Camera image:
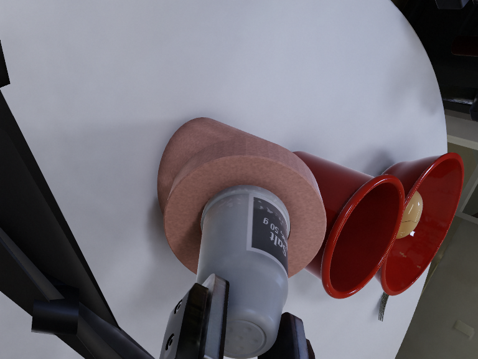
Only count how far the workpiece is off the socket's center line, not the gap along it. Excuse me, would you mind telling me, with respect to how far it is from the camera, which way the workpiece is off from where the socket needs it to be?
Too near the camera
